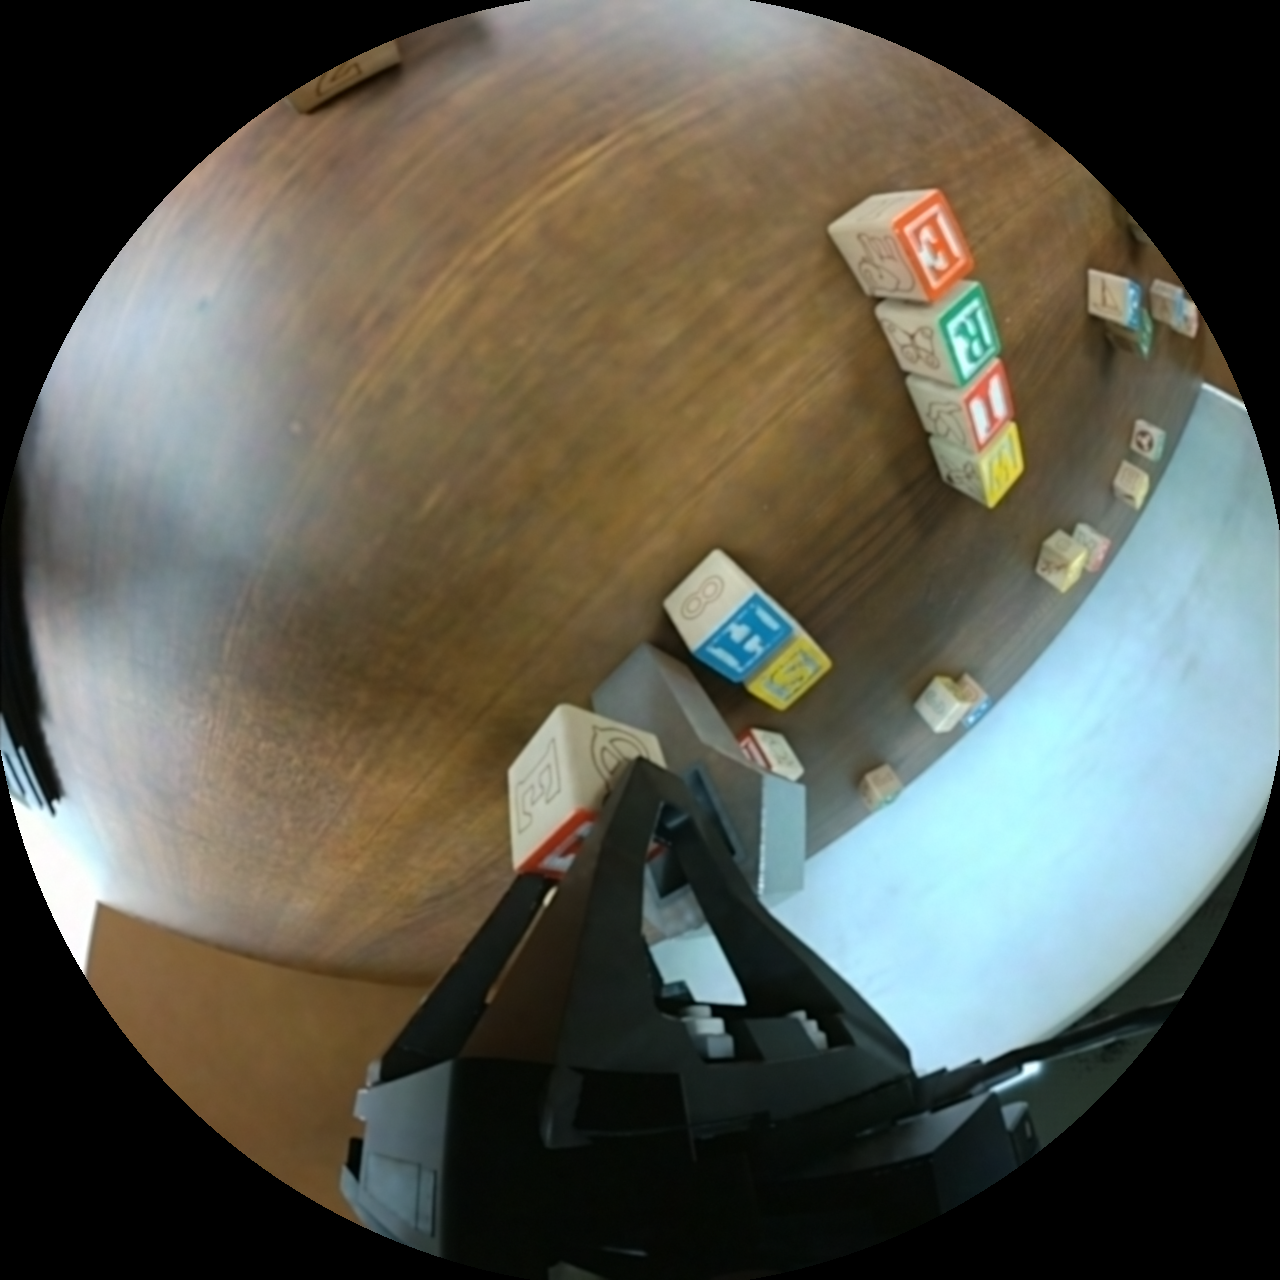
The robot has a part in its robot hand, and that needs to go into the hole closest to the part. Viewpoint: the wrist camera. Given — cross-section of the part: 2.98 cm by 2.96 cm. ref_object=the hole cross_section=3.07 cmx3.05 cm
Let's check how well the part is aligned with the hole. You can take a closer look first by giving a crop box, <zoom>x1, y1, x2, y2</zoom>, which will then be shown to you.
<zoom>440, 640, 820, 1020</zoom>
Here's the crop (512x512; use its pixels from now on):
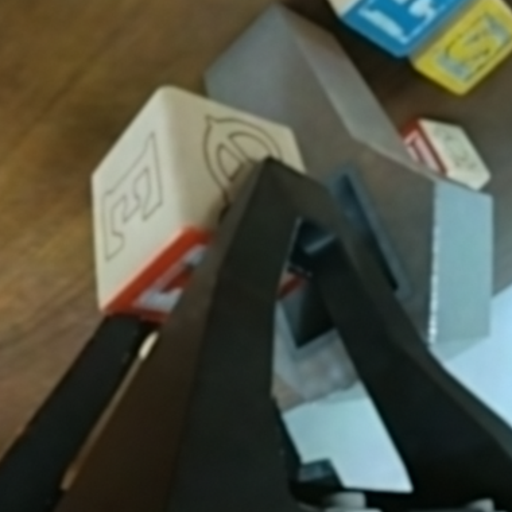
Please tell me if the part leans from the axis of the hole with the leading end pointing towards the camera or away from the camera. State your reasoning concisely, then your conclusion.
Leading end at (266, 231)
20 mm back along its center line: (177, 211)
If it were straight, that would be at (185, 213)
The difference has a component of 9.2 px away from the camera
At about 3.44 px/mm, that's 9.2 / 3.44 = 2.7 mm
Its rear end leans asin(2.7 / 20) = 8° that way, so its leading end points towards the camera
So: Towards
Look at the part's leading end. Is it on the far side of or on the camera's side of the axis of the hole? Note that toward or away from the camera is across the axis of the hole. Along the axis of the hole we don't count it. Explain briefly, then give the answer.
Leading end at (266, 231), hole at (322, 263)
Gap along the axis ≈ 24.2 mm
Pushed straight in, it lands at (343, 245)
Its miss has a component of 17.6 px towards the camera
Scale that way ≈ 3.47 px/mm
Offset = 17.6 / 3.47 = 5.1 mm
So: Camera's side
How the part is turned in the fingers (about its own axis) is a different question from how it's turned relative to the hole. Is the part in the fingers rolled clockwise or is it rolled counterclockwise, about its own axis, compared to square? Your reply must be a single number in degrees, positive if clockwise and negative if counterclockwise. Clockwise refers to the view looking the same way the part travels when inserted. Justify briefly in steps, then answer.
Across its leading end, its midline runs from (251, 172) to (284, 298)
Square in the fingers, that would run from (252, 171) to (283, 298)
So it's rolled about 1° counterclockwise
So: -1
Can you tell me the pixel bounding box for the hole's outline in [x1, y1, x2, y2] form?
[259, 172, 399, 350]
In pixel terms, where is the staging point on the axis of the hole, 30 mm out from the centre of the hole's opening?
(222, 247)
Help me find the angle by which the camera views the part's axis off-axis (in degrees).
53°
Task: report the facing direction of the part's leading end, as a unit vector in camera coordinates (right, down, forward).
[0.78, 0.38, 0.50]
